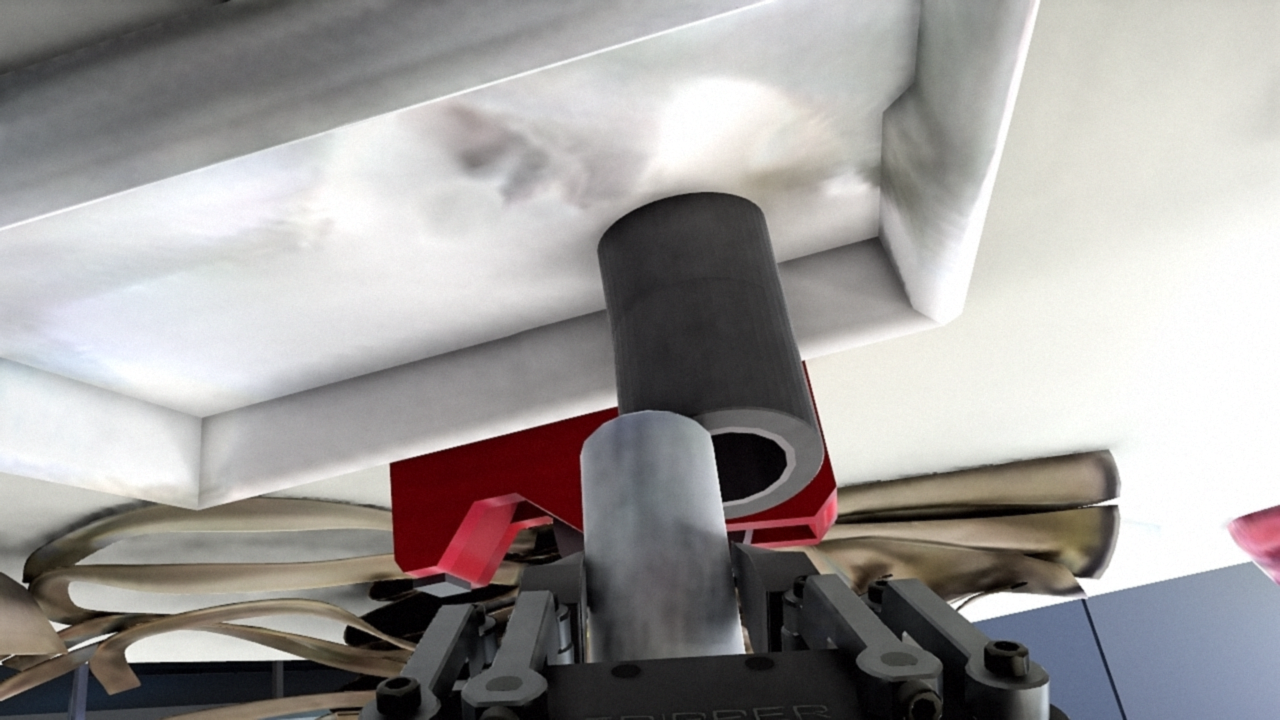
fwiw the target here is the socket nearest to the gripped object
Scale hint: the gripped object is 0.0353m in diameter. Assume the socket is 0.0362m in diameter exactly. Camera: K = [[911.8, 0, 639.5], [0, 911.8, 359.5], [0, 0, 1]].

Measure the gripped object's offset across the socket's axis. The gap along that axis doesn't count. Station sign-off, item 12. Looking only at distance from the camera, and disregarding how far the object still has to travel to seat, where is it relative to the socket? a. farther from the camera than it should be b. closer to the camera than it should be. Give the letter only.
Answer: b
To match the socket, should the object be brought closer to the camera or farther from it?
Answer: Farther
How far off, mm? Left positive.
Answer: 21 mm
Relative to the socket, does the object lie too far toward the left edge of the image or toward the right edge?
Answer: It lies too far toward the left edge.
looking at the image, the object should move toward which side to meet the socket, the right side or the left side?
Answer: the right side
